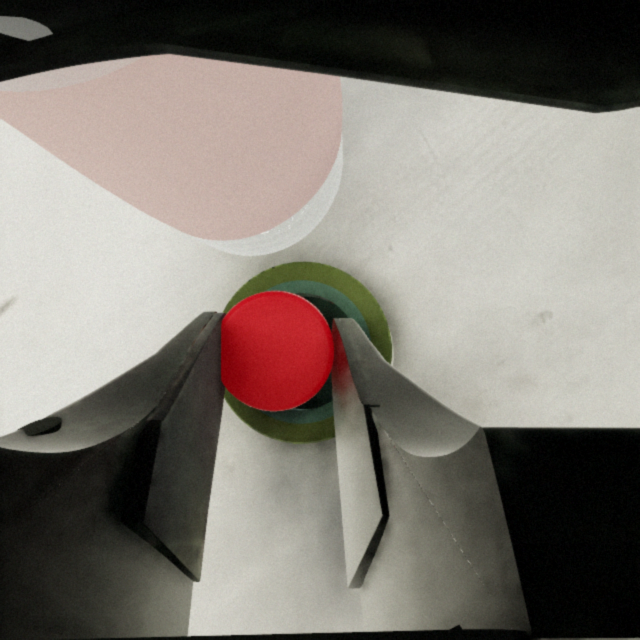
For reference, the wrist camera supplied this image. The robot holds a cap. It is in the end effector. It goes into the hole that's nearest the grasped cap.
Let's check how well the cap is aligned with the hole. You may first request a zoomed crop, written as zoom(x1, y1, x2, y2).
zoom(150, 240, 430, 520)
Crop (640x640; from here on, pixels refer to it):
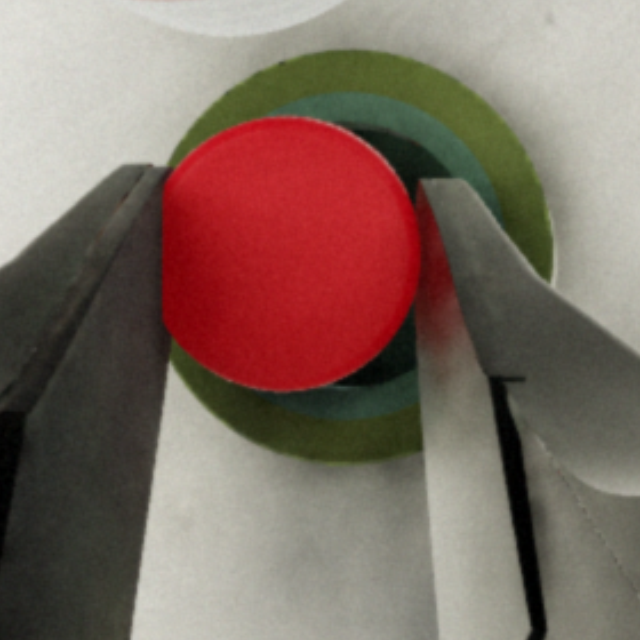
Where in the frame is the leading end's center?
(287, 247)
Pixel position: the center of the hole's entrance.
(342, 253)
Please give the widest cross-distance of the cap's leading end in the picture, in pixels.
263 px
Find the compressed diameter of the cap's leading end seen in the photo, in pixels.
259 px
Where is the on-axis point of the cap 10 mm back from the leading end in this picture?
(283, 254)
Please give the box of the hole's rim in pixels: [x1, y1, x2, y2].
[214, 121, 475, 388]
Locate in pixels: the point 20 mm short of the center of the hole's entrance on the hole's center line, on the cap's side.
(310, 244)
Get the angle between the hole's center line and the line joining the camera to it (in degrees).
11 degrees
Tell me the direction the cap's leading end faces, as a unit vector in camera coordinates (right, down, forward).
[-0.03, -0.04, 1.00]
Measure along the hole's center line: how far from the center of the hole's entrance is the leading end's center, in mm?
Unclear from nearly end-on: roughly 9 to 27 mm. A look from the side would settle it.
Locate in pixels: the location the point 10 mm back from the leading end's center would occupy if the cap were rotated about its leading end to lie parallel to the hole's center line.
(267, 241)
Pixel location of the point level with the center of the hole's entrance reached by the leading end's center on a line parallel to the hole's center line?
(309, 252)
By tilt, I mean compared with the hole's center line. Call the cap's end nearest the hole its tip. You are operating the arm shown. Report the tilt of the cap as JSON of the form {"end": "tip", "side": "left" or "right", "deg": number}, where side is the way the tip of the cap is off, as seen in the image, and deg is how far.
{"end": "tip", "side": "left", "deg": 10}
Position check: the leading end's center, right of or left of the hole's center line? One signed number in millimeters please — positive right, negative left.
-4.4
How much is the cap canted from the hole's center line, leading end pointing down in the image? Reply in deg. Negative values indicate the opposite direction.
-8
